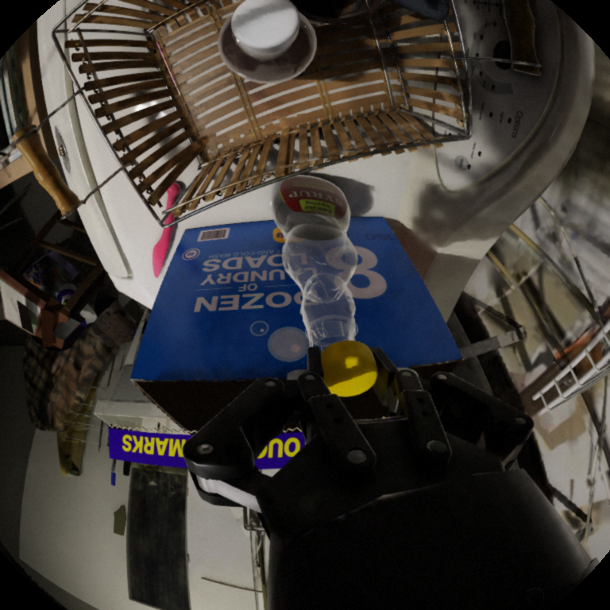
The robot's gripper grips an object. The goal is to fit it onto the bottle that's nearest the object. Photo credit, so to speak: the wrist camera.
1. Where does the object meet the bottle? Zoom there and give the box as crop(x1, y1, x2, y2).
crop(260, 290, 370, 400)
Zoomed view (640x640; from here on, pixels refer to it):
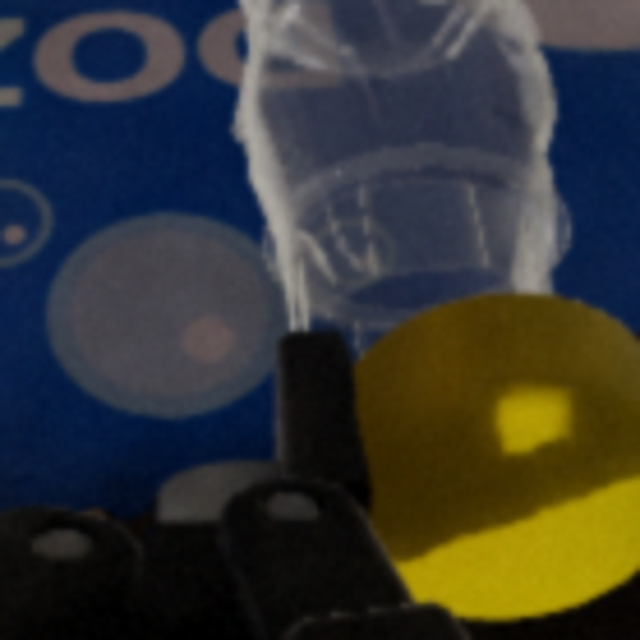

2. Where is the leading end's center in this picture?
(498, 414)

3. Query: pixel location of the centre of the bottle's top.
(423, 340)

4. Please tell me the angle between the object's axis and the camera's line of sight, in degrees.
45°

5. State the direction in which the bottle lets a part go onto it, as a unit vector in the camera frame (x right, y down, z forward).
[-0.08, -0.73, 0.68]

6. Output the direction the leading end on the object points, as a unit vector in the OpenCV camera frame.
[-0.03, -0.53, 0.85]

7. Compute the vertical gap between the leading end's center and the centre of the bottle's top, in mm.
11.0 mm

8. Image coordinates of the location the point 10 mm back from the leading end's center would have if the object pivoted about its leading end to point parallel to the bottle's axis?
(513, 496)

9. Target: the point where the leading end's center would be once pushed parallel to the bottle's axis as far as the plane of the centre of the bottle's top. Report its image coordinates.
(481, 330)

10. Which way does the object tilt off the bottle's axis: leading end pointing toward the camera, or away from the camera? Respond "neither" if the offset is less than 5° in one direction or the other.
away

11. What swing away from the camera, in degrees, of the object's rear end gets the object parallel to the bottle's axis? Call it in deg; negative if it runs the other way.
15

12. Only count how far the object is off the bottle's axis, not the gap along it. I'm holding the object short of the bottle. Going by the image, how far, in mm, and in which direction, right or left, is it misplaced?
6.5 mm, right

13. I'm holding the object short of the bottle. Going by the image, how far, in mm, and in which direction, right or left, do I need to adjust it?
6.5 mm, left
